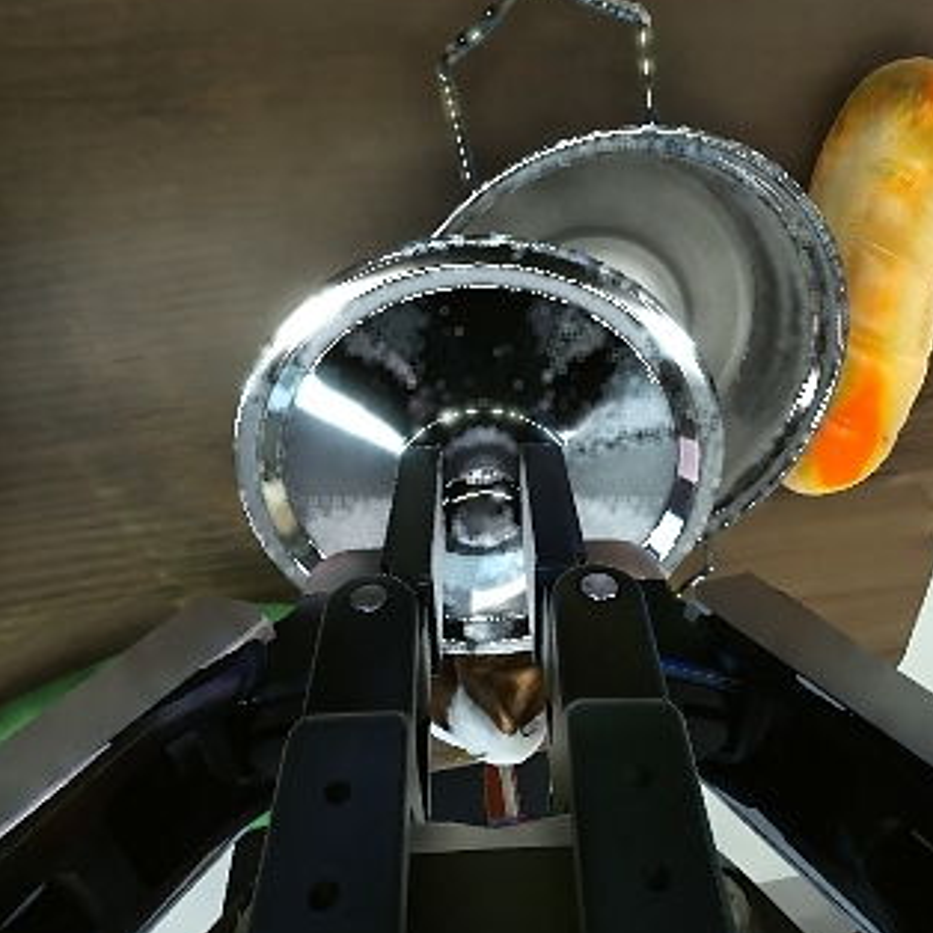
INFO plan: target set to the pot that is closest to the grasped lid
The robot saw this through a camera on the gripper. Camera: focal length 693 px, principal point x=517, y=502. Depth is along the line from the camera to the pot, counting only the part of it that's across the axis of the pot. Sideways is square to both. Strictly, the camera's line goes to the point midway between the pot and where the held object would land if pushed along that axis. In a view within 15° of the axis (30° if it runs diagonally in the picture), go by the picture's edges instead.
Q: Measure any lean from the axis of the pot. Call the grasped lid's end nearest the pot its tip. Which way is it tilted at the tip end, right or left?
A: right
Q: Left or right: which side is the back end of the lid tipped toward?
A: Left
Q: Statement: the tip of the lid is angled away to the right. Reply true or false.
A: true
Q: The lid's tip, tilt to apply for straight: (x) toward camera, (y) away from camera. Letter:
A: x
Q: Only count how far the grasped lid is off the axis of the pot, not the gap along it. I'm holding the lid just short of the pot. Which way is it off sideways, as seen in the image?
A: Left.
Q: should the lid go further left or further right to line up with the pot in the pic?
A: further right
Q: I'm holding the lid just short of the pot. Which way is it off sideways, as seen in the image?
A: Left.
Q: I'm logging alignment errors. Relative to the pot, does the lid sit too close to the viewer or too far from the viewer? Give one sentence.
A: It sits too far from the viewer.
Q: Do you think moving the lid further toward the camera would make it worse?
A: No
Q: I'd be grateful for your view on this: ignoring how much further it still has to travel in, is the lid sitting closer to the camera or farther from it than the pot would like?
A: farther
